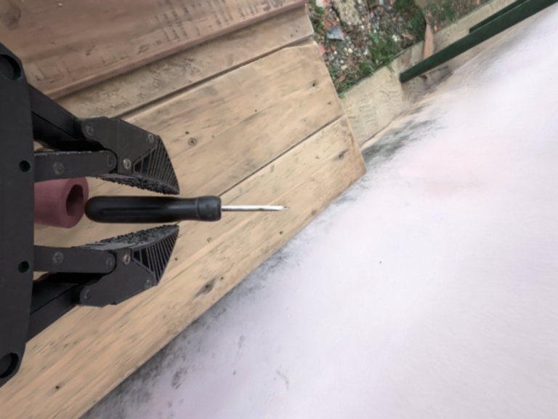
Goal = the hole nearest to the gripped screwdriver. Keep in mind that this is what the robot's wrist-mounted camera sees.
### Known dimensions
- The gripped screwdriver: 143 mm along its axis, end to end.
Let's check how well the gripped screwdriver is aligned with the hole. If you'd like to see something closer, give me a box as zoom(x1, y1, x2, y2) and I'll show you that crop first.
zoom(0, 110, 190, 300)
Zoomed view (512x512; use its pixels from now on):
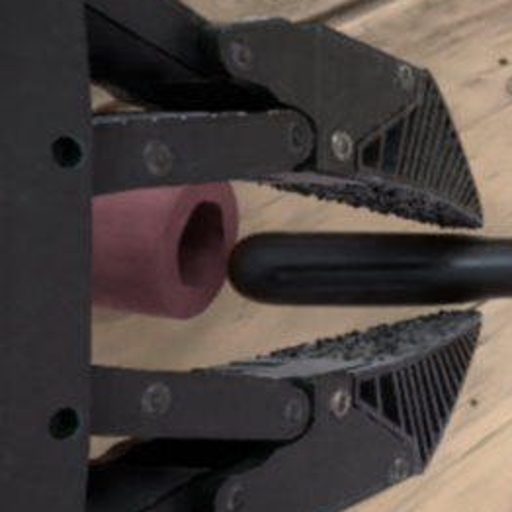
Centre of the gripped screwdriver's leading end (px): [230, 267]
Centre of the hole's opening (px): [202, 245]
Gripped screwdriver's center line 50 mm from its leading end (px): [440, 267]
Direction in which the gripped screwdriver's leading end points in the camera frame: [-0.98, 0.00, -0.18]
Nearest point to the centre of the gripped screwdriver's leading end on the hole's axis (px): [215, 247]
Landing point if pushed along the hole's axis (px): [217, 265]

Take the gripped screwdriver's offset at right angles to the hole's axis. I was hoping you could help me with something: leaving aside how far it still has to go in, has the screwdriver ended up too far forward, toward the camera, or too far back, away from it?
back

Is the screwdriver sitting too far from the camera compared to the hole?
Yes

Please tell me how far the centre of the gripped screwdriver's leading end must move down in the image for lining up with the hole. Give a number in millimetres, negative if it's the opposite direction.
-4.3

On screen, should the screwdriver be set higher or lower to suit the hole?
higher

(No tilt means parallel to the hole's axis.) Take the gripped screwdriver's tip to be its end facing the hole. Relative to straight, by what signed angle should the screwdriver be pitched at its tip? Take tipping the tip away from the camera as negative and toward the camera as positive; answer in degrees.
+3°

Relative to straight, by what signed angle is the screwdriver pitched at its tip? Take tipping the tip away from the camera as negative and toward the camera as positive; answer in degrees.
-3°
